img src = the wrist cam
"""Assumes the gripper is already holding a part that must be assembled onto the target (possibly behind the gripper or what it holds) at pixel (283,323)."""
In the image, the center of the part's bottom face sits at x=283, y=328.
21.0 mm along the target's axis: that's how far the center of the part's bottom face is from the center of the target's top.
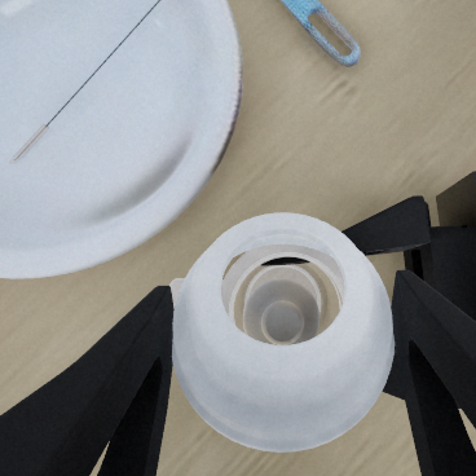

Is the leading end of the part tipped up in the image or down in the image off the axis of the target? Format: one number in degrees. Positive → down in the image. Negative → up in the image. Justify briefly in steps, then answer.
Leading end at x=283, y=328
20 mm back along its center line: x=283, y=290
If it were straight, that would be at x=284, y=338
The difference has a component of 46.9 px up in the image
At about 5.18 px/mm, that's 46.9 / 5.18 = 9.1 mm
Its tail end leans asin(9.1 / 20) = 27° that way, so its leading end points down in the image
Answer: +27

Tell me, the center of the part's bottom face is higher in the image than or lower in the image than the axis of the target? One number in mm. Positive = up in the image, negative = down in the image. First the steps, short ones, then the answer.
Leading end at x=283, y=328, target at x=283, y=323
Gap along the axis ≈ 21.0 mm
Pushed straight on, it lands at x=281, y=321
Its miss has a component of 2.0 px up in the image
Scale that way ≈ 3.77 px/mm
Offset = 2.0 / 3.77 = 0.5 mm
Answer: +0.5

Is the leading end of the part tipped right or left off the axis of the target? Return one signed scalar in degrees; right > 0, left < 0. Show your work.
Leading end at x=283, y=328
20 mm back along its center line: x=283, y=290
If it were straight, that would be at x=284, y=338
The difference has a component of 1.4 px left
At about 4.97 px/mm, that's 1.4 / 4.97 = 0.3 mm
Its tail end leans asin(0.3 / 20) = 1° that way, so its leading end points right
Answer: +1
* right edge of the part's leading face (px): x=391, y=327
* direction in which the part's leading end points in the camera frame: [-0.01, 0.65, 0.76]
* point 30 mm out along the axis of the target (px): x=285, y=335
